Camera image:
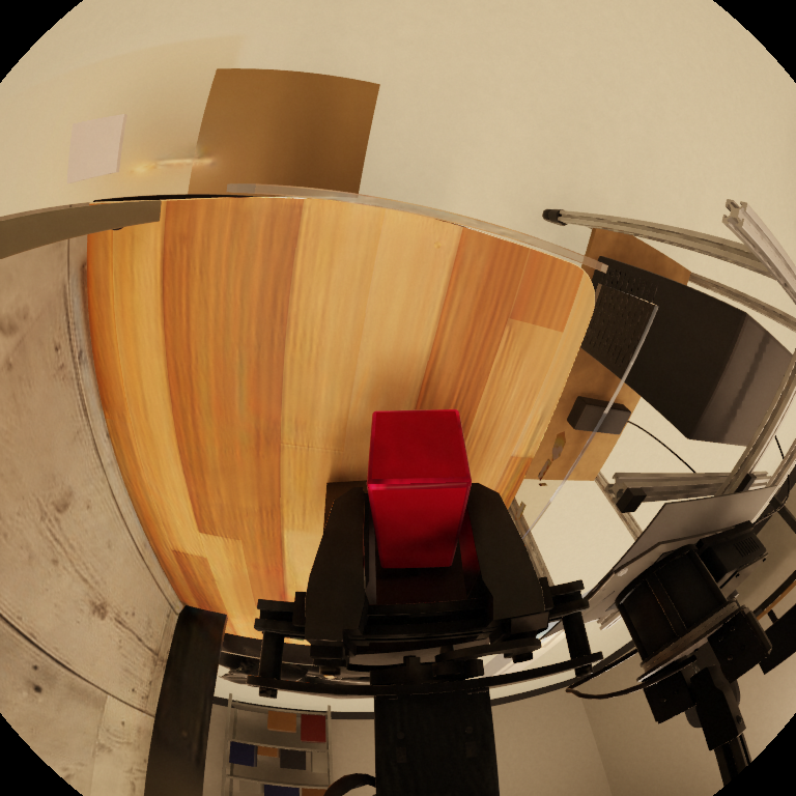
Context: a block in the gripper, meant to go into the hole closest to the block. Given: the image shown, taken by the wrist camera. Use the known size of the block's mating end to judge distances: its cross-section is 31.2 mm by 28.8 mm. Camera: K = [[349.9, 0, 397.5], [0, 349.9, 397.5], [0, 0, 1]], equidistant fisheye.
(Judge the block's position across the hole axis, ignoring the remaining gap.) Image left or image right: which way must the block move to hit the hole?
Image left
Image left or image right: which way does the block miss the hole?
Image right
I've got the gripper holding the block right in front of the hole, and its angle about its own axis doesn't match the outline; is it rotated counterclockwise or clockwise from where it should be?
It's rotated 6° clockwise from where it should be.
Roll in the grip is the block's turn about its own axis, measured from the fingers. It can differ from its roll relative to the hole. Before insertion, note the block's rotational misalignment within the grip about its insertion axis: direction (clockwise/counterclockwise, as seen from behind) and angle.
Clockwise, 2°
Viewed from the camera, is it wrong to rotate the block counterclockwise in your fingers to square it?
No
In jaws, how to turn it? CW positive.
-2°
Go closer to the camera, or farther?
Closer.
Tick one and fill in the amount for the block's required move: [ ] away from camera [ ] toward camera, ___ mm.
Toward camera, 2 mm
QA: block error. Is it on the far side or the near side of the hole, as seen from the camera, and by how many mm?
Far side, 2 mm
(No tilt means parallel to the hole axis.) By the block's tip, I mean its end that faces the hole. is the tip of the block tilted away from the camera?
yes
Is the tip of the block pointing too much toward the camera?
No
